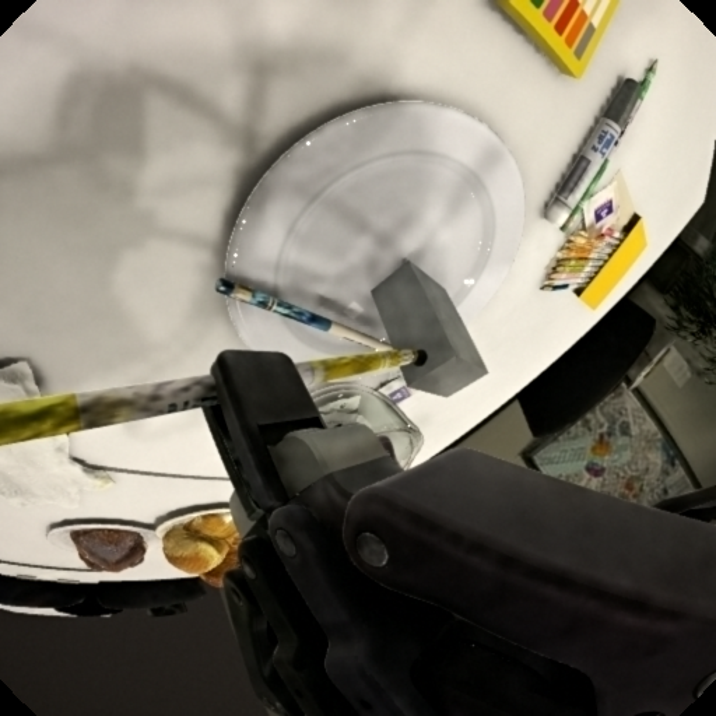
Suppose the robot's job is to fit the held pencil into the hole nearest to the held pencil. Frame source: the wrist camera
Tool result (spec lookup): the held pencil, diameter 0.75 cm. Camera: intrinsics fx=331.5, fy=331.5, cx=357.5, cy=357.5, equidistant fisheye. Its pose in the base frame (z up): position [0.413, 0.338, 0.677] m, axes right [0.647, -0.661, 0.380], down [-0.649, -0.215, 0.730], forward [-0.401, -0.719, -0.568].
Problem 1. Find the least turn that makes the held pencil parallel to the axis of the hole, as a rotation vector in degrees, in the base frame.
[-18, 0, -6]
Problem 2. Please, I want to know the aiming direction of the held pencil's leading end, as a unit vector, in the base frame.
[0.10, -0.95, -0.31]
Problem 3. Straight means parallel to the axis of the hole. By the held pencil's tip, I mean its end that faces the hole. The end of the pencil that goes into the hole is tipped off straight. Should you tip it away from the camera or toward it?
toward
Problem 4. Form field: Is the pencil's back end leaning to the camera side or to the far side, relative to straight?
The back end leans 13° to the camera side.
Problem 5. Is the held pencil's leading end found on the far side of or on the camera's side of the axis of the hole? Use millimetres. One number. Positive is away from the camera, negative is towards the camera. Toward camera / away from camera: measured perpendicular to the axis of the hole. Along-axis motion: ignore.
-0.3
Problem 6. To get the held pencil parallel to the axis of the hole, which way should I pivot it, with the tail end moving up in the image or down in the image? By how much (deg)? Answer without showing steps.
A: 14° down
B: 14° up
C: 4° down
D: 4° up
B
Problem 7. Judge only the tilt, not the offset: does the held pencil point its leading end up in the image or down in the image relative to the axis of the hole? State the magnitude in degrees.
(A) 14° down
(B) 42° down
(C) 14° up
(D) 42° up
C
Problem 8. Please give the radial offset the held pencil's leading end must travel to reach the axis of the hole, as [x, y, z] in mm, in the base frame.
[-0.1, 0.0, -0.3]
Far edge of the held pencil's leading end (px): [405, 352]
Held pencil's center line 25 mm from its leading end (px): [385, 359]
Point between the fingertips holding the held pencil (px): [241, 372]
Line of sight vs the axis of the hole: 34°
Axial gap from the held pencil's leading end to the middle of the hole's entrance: 7.6 mm
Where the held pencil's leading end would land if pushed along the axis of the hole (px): [420, 358]
